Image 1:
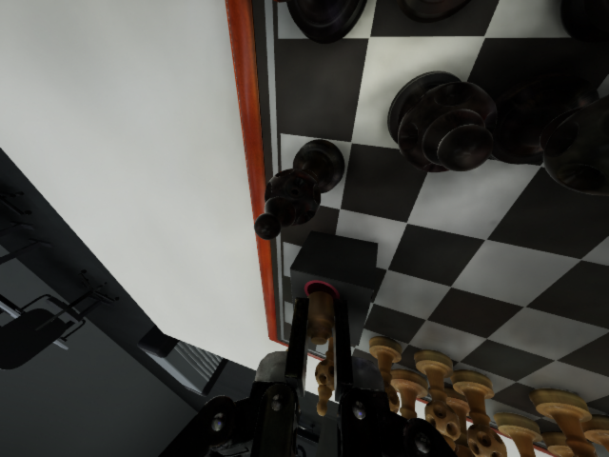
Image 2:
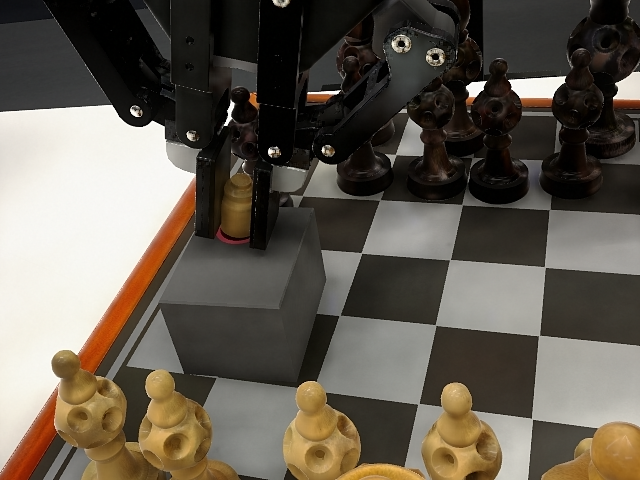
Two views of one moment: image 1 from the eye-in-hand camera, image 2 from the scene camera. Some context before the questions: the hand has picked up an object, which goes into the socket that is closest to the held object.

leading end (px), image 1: (320, 298)
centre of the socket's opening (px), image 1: (321, 293)
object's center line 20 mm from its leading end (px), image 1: (319, 334)
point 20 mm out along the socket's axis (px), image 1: (310, 325)
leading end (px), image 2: (238, 226)
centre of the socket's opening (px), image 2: (241, 226)
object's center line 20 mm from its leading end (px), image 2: (240, 186)
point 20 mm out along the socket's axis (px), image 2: (231, 185)
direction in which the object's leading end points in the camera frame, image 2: [-0.11, 0.73, 0.67]
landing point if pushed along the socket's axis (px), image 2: (239, 230)
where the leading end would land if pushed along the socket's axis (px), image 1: (321, 295)

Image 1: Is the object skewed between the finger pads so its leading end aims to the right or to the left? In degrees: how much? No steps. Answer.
right, 0.2 deg

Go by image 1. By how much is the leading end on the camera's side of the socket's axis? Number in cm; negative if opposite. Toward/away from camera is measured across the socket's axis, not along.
-0.2

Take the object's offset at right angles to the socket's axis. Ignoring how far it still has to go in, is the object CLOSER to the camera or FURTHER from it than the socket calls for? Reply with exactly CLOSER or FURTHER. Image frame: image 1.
FURTHER

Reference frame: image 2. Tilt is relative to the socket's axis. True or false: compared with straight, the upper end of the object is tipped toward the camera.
True

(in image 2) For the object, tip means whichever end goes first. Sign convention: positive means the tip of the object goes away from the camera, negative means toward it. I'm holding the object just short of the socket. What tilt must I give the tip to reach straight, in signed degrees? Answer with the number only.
-6.6

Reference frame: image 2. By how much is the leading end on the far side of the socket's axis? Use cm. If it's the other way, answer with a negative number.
-0.2
